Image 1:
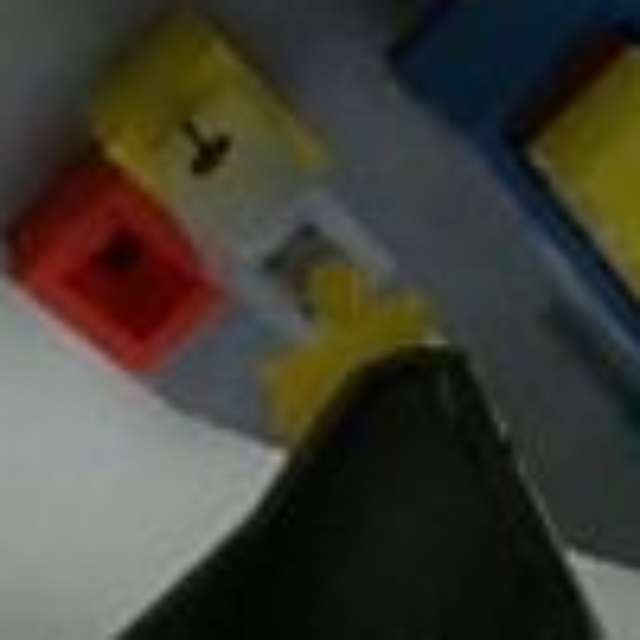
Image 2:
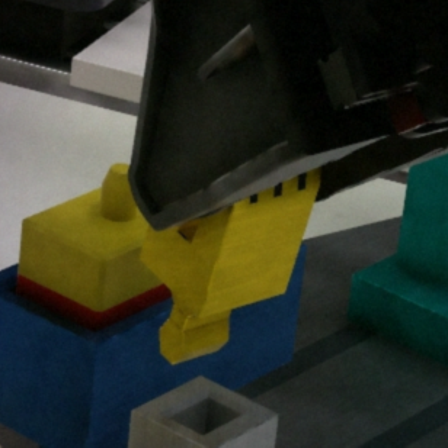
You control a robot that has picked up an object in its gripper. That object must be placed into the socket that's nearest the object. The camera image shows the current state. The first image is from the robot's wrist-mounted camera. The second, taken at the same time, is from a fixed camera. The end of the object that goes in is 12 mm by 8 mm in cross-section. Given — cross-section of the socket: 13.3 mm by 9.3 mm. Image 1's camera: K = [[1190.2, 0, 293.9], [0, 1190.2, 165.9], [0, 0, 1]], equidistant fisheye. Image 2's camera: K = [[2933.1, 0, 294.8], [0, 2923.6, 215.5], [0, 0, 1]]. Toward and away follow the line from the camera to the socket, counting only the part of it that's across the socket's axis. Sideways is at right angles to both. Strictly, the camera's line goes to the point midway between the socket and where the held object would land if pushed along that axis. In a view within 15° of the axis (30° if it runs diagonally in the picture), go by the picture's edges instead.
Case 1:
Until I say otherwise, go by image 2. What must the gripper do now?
Swing the object's rear end 8 deg to the left and 9 deg further from the camera, pivoting on its leading end. Roll it 11 deg anticlockwise, as seen from its rear end. Shift the object 4.7 mm to the right and 2.2 mm further from the camera. Then push it straight in.
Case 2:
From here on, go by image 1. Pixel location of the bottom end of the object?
[343, 291]
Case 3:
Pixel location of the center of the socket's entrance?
[311, 272]
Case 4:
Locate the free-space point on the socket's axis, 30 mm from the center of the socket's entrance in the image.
[396, 380]
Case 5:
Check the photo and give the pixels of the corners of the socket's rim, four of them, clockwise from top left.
[256, 269], [308, 220], [363, 275], [314, 322]
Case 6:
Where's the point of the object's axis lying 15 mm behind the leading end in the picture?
[366, 360]
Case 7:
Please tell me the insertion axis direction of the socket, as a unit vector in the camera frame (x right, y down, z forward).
[-0.35, -0.39, 0.85]
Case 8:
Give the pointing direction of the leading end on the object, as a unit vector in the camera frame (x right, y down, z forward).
[-0.17, -0.51, 0.84]
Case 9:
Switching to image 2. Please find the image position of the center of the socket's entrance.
[205, 411]
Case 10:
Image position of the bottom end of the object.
[188, 352]
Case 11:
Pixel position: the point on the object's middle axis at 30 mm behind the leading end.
[224, 234]
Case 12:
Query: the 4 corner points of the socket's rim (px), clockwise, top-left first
[162, 413], [208, 390], [248, 409], [202, 433]
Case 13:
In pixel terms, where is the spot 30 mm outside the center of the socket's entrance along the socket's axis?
[220, 280]
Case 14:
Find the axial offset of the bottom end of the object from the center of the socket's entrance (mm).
14.4 mm
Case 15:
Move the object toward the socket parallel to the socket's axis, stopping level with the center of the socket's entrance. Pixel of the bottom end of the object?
[181, 414]
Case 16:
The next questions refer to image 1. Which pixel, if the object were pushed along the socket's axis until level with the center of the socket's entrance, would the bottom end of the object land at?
[305, 244]
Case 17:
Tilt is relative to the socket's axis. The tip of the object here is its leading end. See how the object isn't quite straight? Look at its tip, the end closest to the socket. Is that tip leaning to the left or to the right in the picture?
Right
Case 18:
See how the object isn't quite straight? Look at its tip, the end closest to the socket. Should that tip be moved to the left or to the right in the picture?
Left
